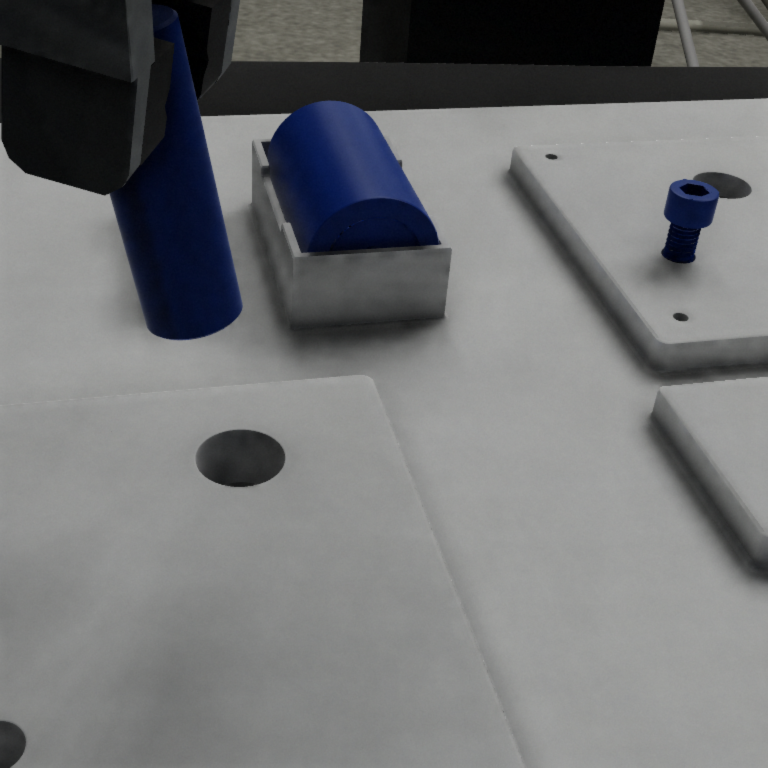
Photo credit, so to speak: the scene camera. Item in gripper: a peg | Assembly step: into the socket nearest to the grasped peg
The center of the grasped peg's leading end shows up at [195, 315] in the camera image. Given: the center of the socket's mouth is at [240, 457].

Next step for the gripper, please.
Tilt the peg's top 11° right and 3° towards the camera, pivoting on its leading end. Shift the peg 0.0075 m right and 0.0077 m away from the camera. Then push it straight in.

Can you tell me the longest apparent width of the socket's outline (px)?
89

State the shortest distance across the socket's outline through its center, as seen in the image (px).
56

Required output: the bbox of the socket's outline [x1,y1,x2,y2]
[195, 429, 284, 486]

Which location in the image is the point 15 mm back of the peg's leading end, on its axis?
[174, 234]

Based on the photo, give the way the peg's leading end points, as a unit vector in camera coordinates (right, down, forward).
[0.13, 0.82, 0.55]

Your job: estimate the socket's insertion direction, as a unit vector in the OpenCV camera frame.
[-0.07, 0.81, 0.59]

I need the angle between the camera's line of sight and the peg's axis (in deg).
61

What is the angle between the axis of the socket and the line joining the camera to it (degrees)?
50

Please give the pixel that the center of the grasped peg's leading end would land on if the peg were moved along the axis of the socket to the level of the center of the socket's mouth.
[200, 485]

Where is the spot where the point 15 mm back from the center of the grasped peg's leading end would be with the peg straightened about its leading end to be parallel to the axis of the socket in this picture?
[192, 236]
